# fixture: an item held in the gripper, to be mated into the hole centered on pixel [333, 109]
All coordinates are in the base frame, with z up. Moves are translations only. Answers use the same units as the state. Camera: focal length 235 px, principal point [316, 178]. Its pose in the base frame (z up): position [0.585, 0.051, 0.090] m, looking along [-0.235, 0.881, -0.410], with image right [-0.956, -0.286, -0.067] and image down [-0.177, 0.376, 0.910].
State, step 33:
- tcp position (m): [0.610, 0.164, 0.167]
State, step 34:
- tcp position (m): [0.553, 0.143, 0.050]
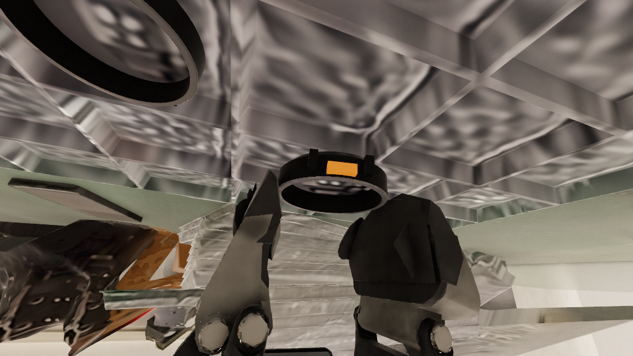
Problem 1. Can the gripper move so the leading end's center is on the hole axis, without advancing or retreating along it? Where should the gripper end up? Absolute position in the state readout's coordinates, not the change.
[0.563, 0.117, 0.050]
